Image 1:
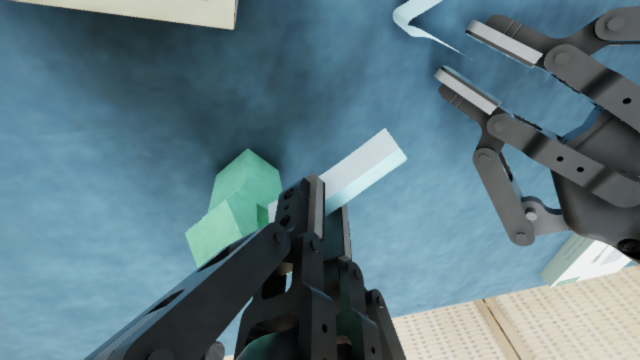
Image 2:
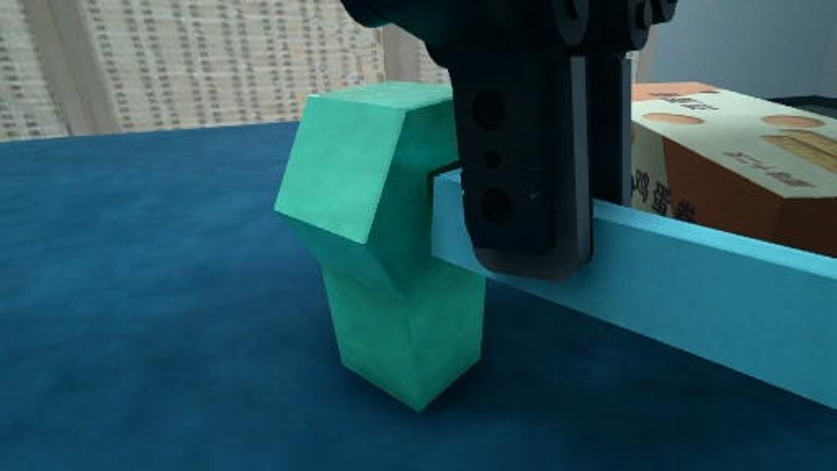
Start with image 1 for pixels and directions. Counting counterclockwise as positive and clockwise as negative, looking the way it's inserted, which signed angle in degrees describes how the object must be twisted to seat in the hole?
4°
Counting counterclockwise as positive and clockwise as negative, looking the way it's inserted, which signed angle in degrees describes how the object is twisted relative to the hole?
-4°
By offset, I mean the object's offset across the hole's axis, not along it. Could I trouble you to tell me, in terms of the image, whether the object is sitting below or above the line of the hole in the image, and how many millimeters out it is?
Below, 3.3 mm
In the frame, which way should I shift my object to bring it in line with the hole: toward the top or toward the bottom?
top
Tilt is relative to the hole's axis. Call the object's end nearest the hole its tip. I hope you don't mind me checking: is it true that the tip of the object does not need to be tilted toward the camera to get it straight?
Yes
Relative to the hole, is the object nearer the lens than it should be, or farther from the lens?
Farther
